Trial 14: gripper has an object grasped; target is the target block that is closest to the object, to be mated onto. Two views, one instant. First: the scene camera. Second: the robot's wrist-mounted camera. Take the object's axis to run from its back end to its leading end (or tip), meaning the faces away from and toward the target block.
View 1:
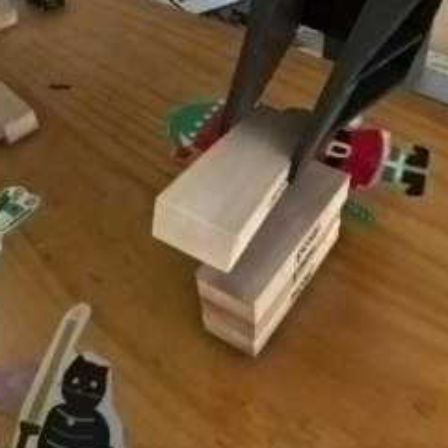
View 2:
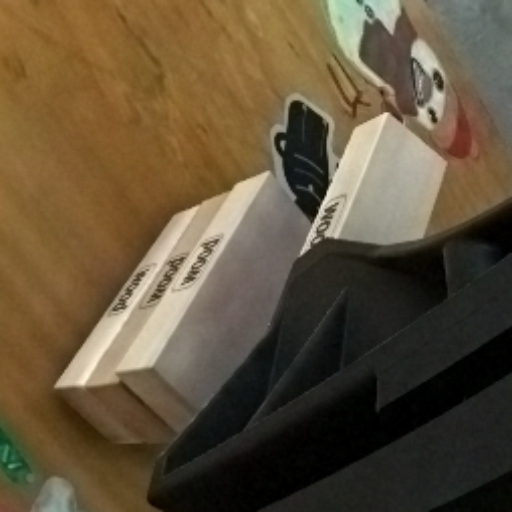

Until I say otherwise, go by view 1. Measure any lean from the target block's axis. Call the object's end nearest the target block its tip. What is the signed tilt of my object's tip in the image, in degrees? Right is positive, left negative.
-14°
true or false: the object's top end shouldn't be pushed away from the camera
true
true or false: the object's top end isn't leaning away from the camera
false
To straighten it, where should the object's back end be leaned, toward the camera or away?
It should be leaned toward the camera.
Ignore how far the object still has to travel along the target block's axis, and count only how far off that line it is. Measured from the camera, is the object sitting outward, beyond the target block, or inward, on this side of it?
Inward
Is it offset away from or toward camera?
Toward
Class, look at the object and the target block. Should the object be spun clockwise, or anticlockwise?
clockwise
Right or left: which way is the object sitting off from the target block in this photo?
left
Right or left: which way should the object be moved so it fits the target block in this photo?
right
